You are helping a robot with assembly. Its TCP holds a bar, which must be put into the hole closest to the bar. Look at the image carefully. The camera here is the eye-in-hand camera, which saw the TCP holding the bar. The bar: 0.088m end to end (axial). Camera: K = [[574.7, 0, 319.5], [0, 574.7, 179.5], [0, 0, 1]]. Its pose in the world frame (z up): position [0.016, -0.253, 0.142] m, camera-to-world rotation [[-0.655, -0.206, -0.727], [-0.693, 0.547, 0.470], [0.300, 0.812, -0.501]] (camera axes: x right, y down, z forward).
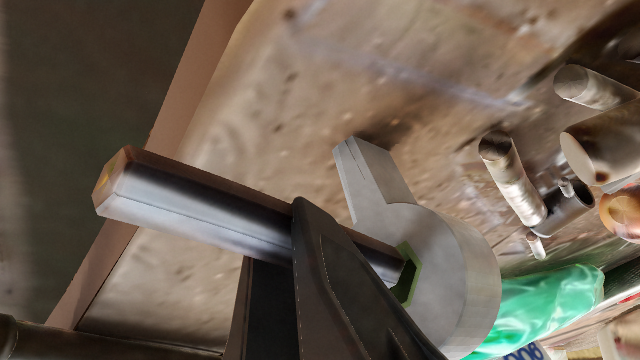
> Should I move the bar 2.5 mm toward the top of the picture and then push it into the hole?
Not yet. That move goes the wrong way. Tilt the bar's back end 6° toward the bottom of the picture and 3° nearer to the camera, pivoting on its leading end. Move the bar 2.5 mm toward the bottom of the picture. Then guide it straight in.
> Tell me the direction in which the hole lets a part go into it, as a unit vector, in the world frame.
[-1.00, 0.00, 0.00]
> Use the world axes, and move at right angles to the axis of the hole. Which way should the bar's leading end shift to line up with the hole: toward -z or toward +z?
+z
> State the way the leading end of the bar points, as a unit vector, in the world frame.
[-0.99, 0.01, 0.12]
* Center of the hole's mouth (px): (392, 281)
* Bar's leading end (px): (389, 272)
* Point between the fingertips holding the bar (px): (292, 224)
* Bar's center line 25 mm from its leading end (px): (332, 253)
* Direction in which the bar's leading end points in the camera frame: [0.68, 0.31, 0.67]
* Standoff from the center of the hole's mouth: 2.2 mm
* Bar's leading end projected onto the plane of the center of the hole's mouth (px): (393, 272)
